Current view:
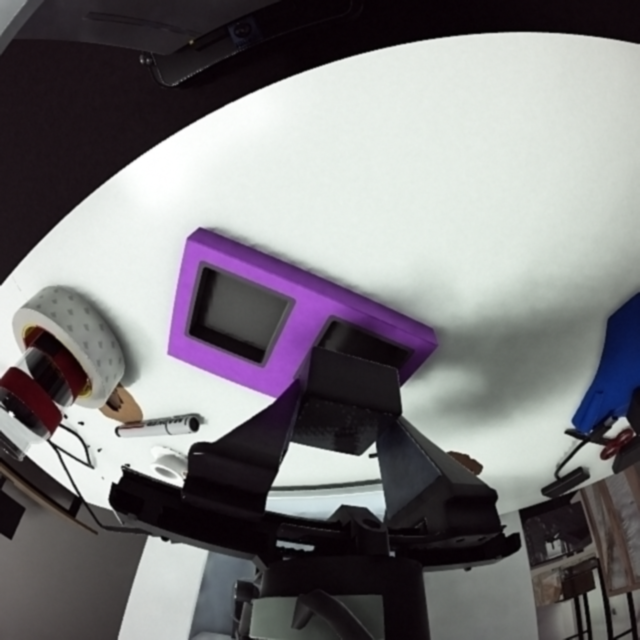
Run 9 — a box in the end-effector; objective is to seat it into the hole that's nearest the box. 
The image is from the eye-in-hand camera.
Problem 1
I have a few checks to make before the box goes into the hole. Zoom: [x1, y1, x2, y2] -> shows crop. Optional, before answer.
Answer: [230, 220, 470, 460]
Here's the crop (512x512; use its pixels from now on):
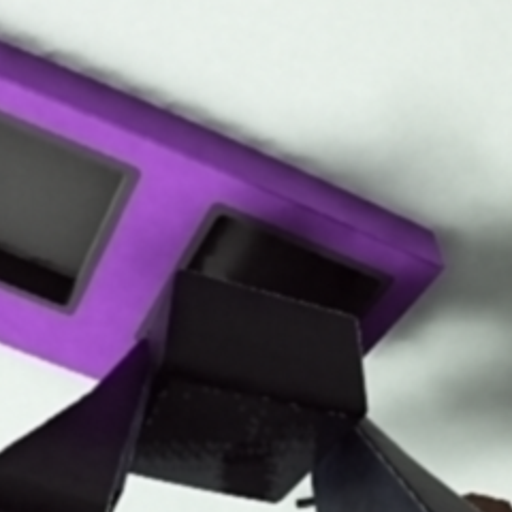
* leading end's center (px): (235, 350)
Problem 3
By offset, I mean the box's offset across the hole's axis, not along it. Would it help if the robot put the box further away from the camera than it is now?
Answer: Yes
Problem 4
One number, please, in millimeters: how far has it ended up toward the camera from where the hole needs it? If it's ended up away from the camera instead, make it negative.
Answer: +1.9 mm
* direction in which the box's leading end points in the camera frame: [0.08, -0.64, 0.77]
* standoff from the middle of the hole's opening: 17.0 mm
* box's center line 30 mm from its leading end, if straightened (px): (230, 443)
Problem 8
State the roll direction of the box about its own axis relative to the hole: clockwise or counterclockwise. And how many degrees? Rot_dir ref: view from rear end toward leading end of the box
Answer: counterclockwise, 5.8°
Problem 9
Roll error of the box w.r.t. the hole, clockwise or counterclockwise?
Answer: counterclockwise
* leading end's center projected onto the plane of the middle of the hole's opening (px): (237, 306)
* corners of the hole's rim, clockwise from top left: (219, 212), (383, 281), (289, 389), (144, 337)
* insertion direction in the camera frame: [0.08, -0.59, 0.81]
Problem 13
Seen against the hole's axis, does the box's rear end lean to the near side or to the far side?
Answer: far side
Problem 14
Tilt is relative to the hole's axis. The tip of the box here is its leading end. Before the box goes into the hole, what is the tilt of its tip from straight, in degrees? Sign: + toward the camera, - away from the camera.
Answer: +3.6°
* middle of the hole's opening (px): (259, 311)
